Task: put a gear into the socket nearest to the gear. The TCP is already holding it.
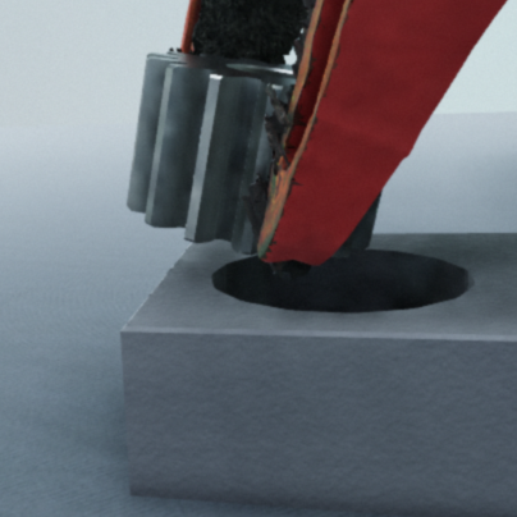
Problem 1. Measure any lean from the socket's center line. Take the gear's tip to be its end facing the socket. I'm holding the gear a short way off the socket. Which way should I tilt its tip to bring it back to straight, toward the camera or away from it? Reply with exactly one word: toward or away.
toward
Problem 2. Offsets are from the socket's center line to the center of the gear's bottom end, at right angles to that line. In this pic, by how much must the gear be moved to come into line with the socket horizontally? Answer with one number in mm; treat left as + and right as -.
-15.4 mm
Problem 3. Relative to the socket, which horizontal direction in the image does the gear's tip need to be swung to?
Right
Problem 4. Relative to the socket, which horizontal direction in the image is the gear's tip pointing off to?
Left
